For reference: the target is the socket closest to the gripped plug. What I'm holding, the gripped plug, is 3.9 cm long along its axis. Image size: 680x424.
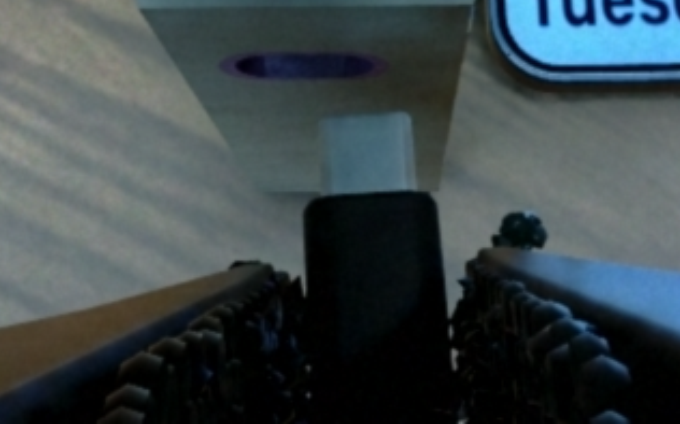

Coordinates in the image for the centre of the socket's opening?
[304, 66]

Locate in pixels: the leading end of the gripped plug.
[363, 117]

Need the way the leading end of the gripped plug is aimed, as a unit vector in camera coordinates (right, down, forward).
[-0.05, -0.91, 0.42]

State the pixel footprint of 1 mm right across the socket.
10.6

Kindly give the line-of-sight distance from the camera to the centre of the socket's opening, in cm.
11.1 cm

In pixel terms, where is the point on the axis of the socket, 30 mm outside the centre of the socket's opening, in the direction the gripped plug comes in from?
[299, 405]

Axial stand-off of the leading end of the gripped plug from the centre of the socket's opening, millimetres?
5.7 mm

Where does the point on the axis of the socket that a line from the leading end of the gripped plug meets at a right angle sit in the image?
[303, 125]

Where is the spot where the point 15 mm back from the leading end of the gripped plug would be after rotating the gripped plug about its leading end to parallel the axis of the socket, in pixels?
[364, 289]

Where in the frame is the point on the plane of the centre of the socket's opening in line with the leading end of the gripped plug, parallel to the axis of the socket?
[363, 56]

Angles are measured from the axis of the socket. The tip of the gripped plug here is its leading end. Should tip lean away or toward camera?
toward

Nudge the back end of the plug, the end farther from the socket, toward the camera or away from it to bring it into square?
Away from it

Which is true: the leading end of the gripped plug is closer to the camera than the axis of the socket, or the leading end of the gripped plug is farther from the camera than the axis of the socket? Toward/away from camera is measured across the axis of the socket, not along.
closer

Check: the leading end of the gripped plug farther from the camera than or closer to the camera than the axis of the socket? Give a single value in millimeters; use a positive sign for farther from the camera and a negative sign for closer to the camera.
-3.6

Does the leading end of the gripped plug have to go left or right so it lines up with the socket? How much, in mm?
5.5 mm left

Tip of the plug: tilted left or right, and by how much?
Left by 3°

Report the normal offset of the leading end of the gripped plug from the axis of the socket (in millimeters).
6.5
